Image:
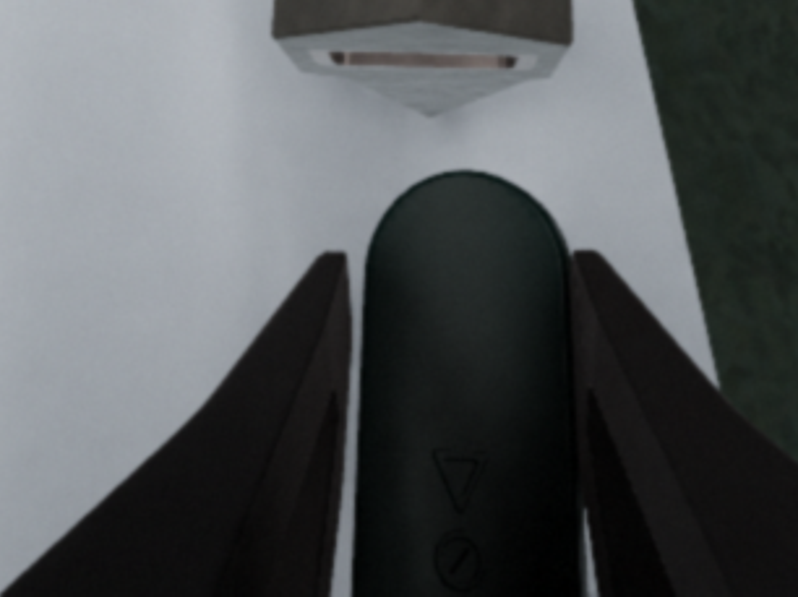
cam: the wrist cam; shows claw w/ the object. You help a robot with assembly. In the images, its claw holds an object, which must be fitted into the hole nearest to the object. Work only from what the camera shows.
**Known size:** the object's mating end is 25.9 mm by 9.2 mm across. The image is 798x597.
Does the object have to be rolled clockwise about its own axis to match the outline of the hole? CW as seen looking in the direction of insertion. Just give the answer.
Yes

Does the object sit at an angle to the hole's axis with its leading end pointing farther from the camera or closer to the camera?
Farther

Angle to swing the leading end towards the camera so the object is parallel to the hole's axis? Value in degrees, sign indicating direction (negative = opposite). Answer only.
2

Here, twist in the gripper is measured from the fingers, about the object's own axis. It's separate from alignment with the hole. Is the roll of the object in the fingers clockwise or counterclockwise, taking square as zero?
Counterclockwise

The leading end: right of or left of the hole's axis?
Right

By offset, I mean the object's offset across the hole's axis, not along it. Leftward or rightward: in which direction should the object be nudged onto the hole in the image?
Leftward

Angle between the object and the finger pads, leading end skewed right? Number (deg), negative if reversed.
1

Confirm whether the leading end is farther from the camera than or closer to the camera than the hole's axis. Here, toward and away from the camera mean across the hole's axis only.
Closer

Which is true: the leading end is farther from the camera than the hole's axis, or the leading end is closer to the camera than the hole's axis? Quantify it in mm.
5.3 mm closer
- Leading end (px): (469, 173)
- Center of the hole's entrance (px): (423, 60)
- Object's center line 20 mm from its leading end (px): (468, 337)
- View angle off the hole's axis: 78°
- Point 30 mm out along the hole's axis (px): (416, 282)
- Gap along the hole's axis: 16.1 mm
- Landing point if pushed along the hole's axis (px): (471, 53)
